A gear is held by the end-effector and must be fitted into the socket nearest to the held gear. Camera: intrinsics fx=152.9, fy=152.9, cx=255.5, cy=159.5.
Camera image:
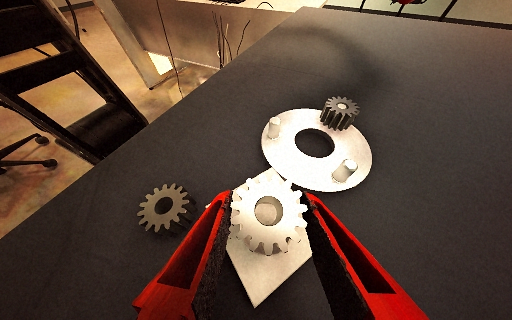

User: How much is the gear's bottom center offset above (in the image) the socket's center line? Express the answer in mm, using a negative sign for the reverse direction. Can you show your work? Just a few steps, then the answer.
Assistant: Bottom at [265, 213], socket at [266, 223]
Gap along the axis ≈ 27.9 mm
Pushed straight in, it lands at [263, 222]
Its miss has a component of 1.1 px toward the top of the picture
Scale that way ≈ 1.26 px/mm
Offset = 1.1 / 1.26 = 0.9 mm
Answer: 0.9

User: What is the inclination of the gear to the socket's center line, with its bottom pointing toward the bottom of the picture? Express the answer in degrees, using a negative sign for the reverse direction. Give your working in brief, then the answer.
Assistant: Bottom at [265, 213]
20 mm back along its center line: [268, 211]
If it were straight, that would be at [267, 203]
The difference has a component of 7.6 px toward the bottom of the picture
At about 1.73 px/mm, that's 7.6 / 1.73 = 4.4 mm
Its back end leans asin(4.4 / 20) = 13° that way, so its bottom points toward the top of the picture
Answer: -13

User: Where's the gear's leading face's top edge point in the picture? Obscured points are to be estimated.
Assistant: [265, 182]

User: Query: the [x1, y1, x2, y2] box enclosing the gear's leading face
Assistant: [235, 183, 296, 247]

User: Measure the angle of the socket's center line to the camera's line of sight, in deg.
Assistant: 13

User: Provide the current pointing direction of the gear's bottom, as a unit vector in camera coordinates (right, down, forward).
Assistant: [-0.01, 0.38, 0.93]

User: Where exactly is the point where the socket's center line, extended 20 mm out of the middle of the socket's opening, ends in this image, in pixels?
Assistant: [268, 217]
